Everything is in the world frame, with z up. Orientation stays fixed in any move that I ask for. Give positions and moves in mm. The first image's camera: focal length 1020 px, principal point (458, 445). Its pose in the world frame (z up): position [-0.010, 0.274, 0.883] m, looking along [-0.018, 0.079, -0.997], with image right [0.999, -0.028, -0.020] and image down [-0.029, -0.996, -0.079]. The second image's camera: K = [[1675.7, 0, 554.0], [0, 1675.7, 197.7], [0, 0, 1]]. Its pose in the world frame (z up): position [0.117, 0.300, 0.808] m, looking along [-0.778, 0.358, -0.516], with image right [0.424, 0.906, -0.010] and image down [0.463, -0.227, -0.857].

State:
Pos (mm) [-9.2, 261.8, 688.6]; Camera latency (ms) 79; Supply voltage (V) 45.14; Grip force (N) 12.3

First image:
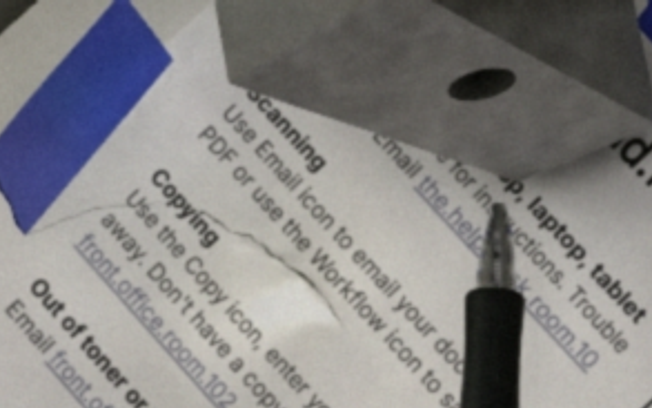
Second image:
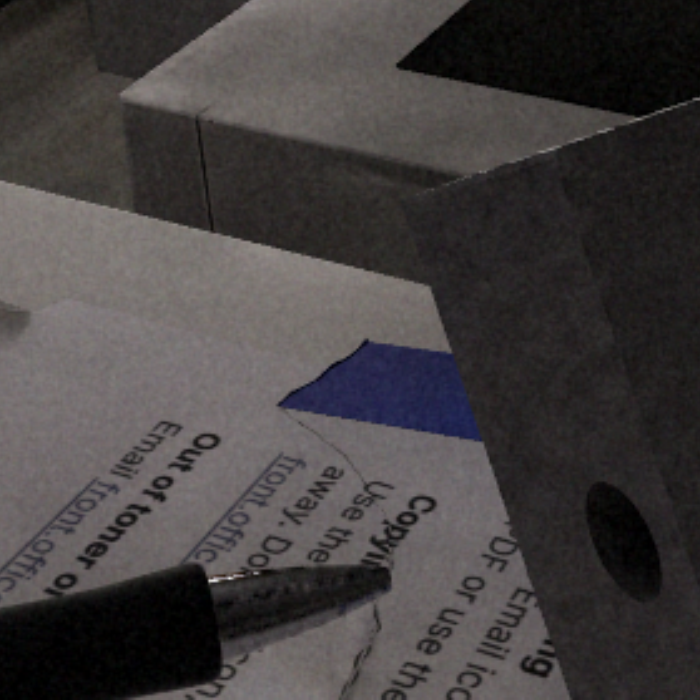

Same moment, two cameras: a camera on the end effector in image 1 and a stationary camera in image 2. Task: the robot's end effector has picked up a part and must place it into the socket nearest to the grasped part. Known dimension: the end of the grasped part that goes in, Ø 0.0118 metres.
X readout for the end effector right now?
-9.2 mm
